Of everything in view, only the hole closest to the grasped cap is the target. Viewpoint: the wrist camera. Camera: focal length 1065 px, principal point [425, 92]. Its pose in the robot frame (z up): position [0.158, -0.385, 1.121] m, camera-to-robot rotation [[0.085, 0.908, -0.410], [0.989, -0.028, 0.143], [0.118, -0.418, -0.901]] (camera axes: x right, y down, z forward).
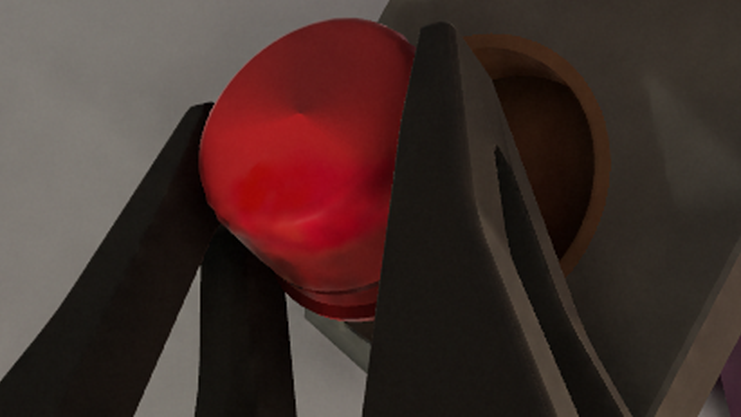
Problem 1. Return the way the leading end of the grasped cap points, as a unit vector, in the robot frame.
[0.24, 0.50, -0.83]
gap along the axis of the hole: 16.4 mm
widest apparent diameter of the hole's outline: 274 px
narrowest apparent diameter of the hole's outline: 233 px
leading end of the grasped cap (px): [383, 203]
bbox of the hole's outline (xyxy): [351, 48, 594, 314]
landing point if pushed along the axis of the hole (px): [444, 230]
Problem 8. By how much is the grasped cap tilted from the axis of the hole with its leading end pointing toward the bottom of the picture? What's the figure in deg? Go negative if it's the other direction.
14
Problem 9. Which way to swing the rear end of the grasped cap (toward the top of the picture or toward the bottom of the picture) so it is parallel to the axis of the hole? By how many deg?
down, 14 degrees
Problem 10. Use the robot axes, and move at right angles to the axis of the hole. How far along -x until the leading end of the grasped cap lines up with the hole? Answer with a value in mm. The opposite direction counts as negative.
7.1
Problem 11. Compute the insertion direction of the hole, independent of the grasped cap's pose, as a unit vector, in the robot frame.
[0.00, 0.59, -0.81]
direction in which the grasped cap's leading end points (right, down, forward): [0.42, 0.55, 0.72]
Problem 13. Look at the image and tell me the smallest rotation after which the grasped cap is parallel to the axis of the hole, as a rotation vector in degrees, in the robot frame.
[5, 11, 8]
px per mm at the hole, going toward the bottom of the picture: 7.1
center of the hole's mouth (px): [465, 175]
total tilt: 15 degrees
